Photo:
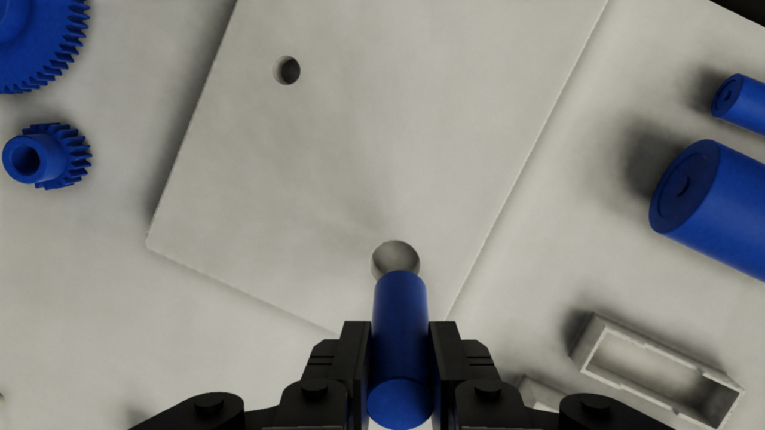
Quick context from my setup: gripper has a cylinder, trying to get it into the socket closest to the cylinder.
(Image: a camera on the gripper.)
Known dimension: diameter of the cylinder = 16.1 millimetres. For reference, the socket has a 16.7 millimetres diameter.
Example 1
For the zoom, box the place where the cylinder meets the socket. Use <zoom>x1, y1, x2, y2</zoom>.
<zoom>260, 190, 500, 430</zoom>
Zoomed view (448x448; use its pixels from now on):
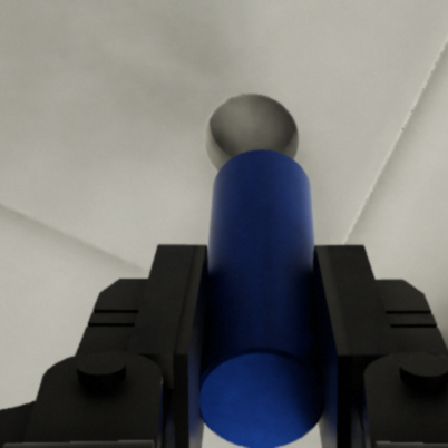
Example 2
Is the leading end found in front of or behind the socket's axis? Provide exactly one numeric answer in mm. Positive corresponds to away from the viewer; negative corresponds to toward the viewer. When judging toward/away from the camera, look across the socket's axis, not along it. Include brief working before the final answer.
Leading end at (261, 191), socket at (251, 139)
Gap along the axis ≈ 19.4 mm
Pushed straight in, it lands at (263, 157)
Its miss has a component of 17.3 px away from the viewer
Scale that way ≈ 5.33 px/mm
Offset = 17.3 / 5.33 = 3.2 mm
Answer: +3.2
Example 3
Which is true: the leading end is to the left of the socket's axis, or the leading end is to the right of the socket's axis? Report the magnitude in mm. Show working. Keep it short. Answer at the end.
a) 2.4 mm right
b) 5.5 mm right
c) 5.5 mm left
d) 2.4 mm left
Leading end at (261, 191), socket at (251, 139)
Gap along the axis ≈ 19.4 mm
Pushed straight in, it lands at (263, 157)
Its miss has a component of 13.4 px to the right
Scale that way ≈ 5.52 px/mm
Offset = 13.4 / 5.52 = 2.4 mm
Answer: a
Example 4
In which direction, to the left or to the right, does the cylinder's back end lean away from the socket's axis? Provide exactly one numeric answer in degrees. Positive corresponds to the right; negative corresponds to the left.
+1
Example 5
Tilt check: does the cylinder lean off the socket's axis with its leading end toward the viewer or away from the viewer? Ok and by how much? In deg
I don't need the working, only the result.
Toward, 14 degrees
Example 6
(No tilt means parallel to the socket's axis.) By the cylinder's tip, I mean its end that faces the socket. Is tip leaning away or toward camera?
toward
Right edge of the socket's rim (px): (297, 142)
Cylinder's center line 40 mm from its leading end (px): (260, 352)
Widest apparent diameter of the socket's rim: 93 px
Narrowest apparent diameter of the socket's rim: 88 px
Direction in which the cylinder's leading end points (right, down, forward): [0.03, -0.41, 0.91]
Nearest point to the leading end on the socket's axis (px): (248, 170)
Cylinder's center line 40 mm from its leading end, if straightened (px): (257, 288)
